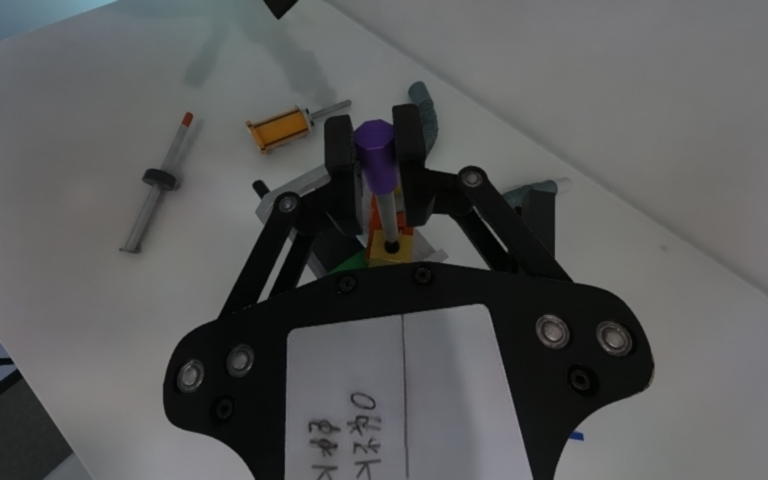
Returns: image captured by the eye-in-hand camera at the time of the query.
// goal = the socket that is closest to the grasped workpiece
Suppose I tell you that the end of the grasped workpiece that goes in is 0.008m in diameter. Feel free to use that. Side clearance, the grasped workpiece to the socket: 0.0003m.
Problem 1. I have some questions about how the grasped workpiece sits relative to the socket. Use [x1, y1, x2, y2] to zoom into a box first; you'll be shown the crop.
[350, 180, 450, 280]
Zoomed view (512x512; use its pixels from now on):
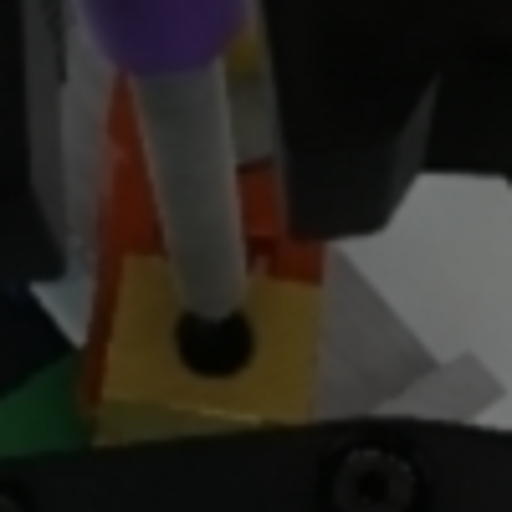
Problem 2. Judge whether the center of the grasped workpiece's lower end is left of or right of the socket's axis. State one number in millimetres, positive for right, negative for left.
-1.5
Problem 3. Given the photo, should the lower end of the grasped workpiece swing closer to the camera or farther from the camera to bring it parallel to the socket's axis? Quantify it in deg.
0°
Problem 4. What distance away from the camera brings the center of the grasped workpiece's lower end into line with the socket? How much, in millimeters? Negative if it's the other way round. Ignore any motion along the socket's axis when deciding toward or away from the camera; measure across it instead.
-3.2
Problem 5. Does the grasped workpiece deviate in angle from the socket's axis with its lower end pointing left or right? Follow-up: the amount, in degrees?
12° right
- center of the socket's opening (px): (214, 339)
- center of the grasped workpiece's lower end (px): (214, 300)
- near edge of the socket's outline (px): (202, 373)
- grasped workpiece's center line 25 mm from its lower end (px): (195, 188)
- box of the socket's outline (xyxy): [177, 304, 251, 375]
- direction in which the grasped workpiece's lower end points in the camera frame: [0.10, 0.43, 0.89]
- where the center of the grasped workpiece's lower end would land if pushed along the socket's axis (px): (210, 311)
